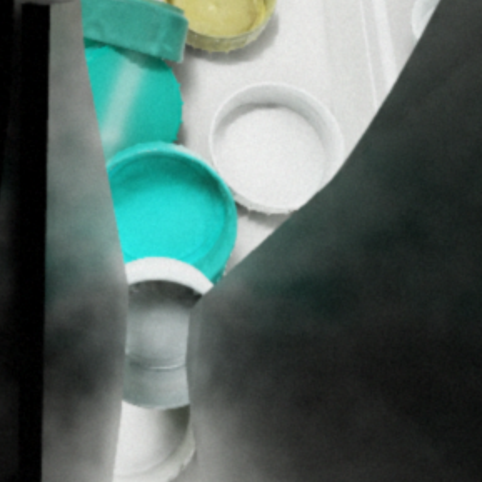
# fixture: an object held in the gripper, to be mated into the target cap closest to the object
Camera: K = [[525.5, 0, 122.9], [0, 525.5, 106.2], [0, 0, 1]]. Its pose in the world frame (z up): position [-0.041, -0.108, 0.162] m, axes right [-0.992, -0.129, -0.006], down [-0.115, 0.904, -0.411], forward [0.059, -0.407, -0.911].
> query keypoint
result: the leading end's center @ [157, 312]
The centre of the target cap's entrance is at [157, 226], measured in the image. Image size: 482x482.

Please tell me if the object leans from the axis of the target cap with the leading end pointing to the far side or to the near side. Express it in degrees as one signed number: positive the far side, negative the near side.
0
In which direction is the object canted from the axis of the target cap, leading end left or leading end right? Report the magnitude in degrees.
0 degrees
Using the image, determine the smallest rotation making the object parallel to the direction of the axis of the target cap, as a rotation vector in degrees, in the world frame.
[0, 0, 0]
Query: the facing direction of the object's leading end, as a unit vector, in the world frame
[0.01, -0.59, -0.81]
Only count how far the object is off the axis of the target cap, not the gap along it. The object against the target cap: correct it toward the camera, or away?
toward the camera
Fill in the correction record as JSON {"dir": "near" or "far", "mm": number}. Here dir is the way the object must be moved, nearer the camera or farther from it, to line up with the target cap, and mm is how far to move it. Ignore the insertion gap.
{"dir": "near", "mm": 5.0}
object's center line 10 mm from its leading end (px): [157, 344]
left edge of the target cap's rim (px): [81, 225]
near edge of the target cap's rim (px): [157, 153]
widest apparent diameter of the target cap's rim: 151 px
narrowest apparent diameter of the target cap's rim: 140 px
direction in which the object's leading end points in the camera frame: [0.07, -0.21, 0.98]
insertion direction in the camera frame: [0.06, -0.21, 0.98]
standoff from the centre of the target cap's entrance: 29.5 mm
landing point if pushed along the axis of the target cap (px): [157, 244]
